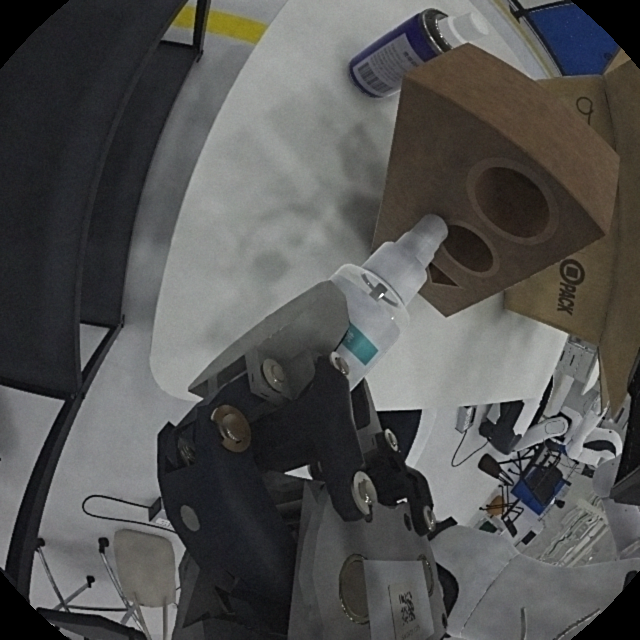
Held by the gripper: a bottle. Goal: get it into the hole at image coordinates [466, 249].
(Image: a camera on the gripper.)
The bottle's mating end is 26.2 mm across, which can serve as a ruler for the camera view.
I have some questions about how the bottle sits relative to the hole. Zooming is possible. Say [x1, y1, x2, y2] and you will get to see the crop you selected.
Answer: [340, 150, 590, 400]
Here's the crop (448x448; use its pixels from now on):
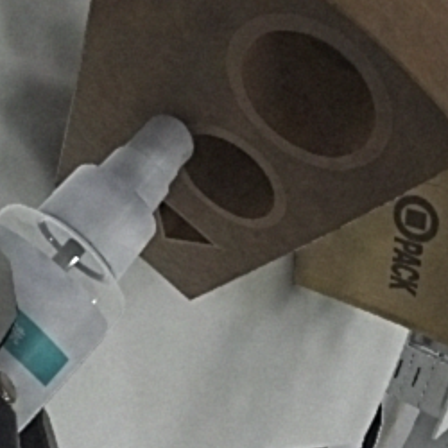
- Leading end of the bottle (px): [174, 133]
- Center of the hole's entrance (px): [226, 178]
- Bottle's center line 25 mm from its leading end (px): [121, 194]
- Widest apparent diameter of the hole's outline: 111 px
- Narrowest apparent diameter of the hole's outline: 60 px
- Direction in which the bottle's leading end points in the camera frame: [0.68, -0.74, 0.05]
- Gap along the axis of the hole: 2.3 mm
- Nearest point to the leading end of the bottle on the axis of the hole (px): [222, 183]
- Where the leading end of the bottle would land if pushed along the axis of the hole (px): [178, 128]
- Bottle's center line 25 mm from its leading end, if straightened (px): [122, 195]
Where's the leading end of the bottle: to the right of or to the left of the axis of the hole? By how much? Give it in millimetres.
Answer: Left, 19.1 mm
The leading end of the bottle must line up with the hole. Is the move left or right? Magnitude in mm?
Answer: Right, 19.1 mm
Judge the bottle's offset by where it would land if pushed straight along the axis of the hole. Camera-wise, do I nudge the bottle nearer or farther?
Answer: farther
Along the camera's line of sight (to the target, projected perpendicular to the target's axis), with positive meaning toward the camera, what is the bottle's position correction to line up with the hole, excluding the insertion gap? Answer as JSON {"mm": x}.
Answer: {"mm": -4.0}
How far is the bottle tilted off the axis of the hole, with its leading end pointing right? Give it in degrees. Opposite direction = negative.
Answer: 1
